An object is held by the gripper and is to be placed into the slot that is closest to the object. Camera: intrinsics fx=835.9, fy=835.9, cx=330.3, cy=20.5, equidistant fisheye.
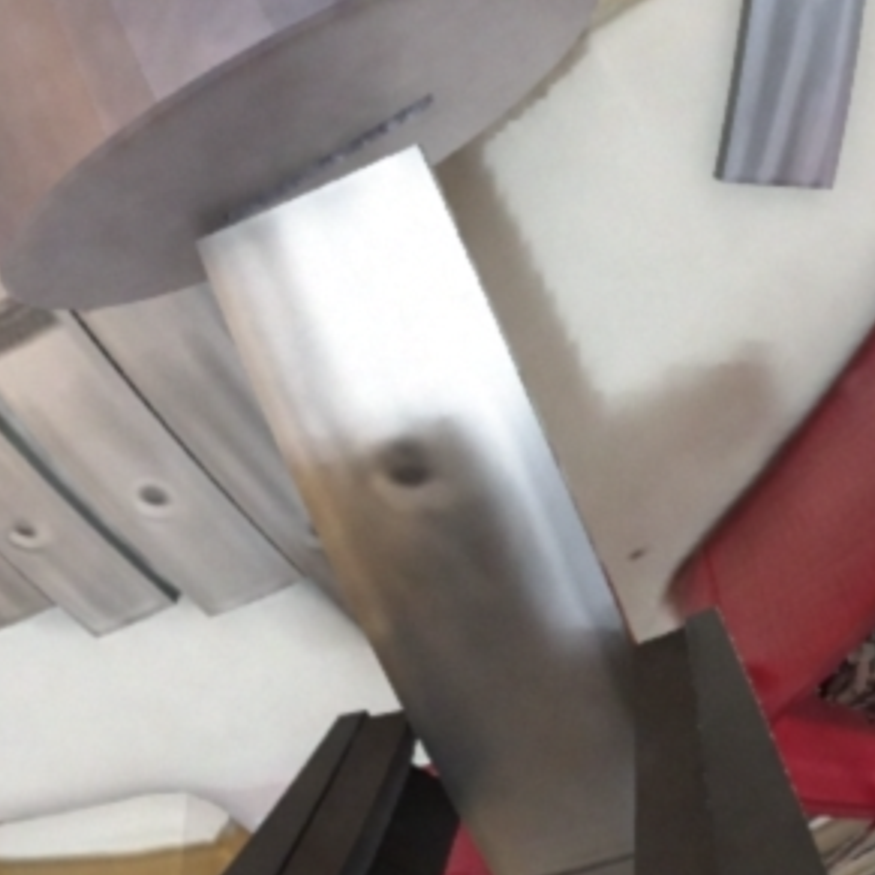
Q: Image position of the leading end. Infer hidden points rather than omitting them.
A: (307, 196)

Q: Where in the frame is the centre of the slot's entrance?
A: (324, 164)

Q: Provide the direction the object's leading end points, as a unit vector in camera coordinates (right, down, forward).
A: [-0.38, -0.88, 0.29]

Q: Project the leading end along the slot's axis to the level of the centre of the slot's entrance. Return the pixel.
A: (296, 175)

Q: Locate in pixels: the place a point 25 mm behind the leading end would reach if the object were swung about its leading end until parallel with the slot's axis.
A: (399, 362)

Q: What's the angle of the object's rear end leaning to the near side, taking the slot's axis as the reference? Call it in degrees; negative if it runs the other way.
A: -6.2

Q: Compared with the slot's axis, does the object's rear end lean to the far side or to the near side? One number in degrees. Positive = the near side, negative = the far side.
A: -6.2

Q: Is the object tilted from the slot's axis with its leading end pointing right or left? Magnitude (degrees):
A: 6.2° right

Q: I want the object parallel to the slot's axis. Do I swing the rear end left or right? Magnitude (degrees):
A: 6.2° right
